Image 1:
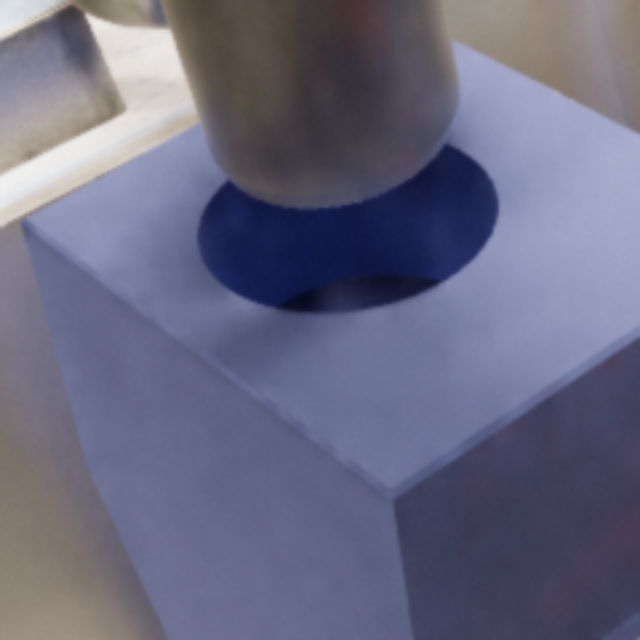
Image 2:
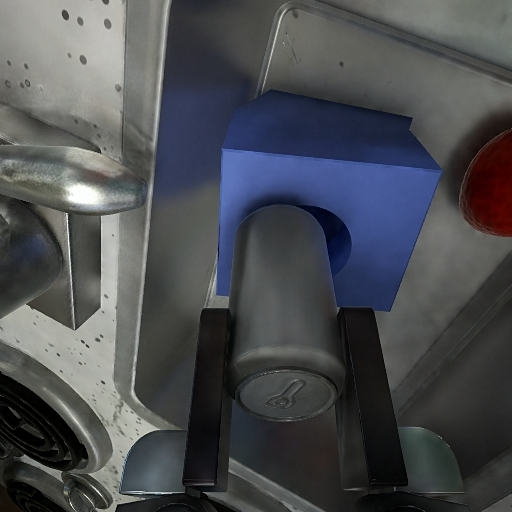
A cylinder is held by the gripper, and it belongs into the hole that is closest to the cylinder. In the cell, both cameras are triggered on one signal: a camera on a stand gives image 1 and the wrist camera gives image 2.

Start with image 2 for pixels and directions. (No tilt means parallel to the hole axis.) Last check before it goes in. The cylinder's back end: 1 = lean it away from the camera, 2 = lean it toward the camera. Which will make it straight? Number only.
2
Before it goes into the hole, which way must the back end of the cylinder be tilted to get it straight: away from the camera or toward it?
The back end must be tilted 8° toward the camera.
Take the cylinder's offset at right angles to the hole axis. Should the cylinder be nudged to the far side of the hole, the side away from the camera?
Yes
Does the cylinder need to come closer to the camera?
No.
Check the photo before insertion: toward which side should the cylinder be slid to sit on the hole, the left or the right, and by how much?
The right, 7.3 mm
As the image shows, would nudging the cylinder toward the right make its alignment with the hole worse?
No
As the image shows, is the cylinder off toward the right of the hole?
No
